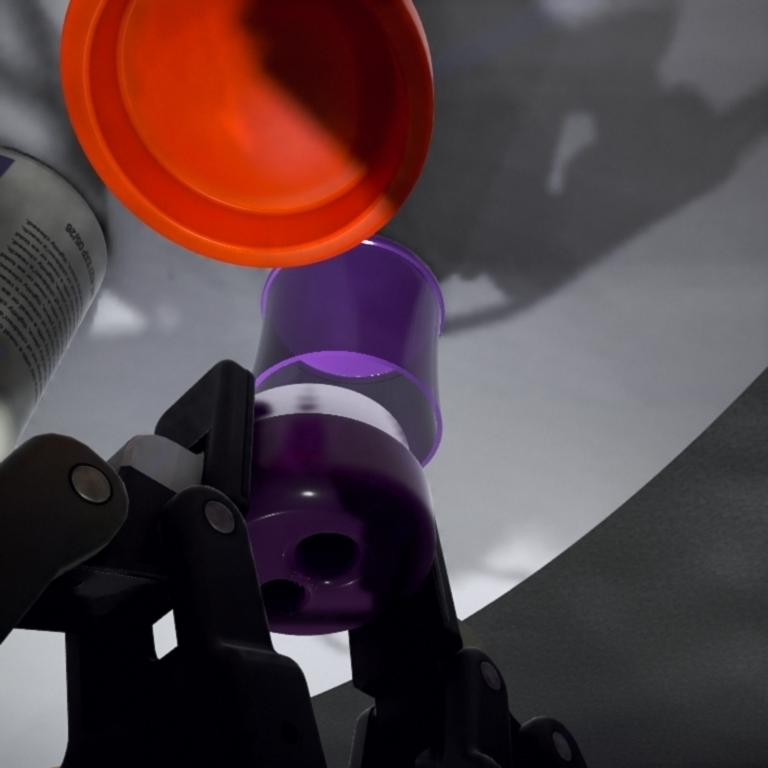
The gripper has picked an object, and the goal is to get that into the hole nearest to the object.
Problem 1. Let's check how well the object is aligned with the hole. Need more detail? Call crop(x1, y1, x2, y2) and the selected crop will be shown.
crop(130, 220, 570, 660)
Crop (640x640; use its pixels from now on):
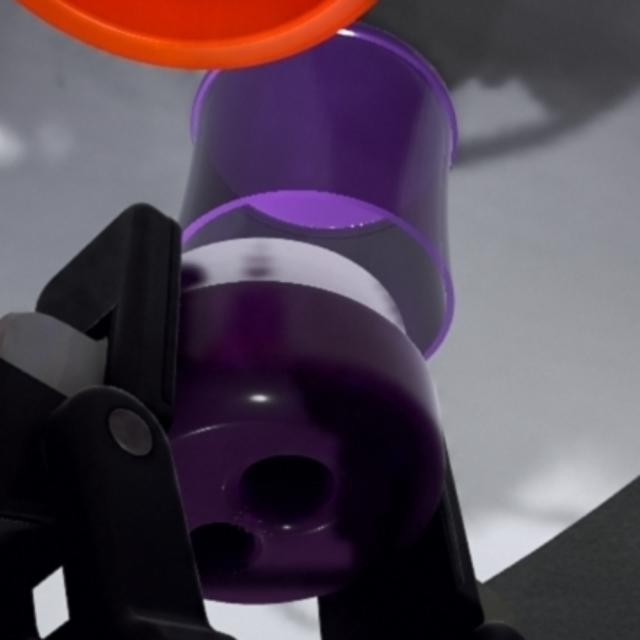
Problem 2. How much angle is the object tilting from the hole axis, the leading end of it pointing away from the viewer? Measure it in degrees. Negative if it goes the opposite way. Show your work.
If it were straight, the object would be seen about 49° from end-on
It's seen about 44° from end-on
Its back end leans 49 - 44 = 5° toward the viewer, so its leading end points away from the viewer
Answer: 5
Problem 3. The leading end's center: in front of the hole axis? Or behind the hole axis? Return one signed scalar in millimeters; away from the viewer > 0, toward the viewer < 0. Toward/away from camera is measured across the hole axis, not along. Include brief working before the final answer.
Leading end at (262, 352), hole at (307, 303)
Gap along the axis ≈ 12.7 mm
Pushed straight in, it lands at (271, 286)
Its miss has a component of 12.1 px toward the viewer
Scale that way ≈ 4.77 px/mm
Offset = 12.1 / 4.77 = 2.5 mm
Answer: -2.5
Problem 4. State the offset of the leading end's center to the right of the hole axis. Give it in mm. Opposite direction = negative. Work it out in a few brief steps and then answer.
Leading end at (262, 352), hole at (307, 303)
Gap along the axis ≈ 12.7 mm
Pushed straight in, it lands at (271, 286)
Its miss has a component of 37.8 px to the left
Scale that way ≈ 6.83 px/mm
Offset = 37.8 / 6.83 = 5.5 mm
Answer: -5.5
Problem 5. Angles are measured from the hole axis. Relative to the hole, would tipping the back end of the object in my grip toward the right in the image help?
No
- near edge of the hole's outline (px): (321, 198)
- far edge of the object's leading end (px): (252, 449)
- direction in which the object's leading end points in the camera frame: [-0.06, -0.61, 0.79]
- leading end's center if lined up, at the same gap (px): (300, 368)
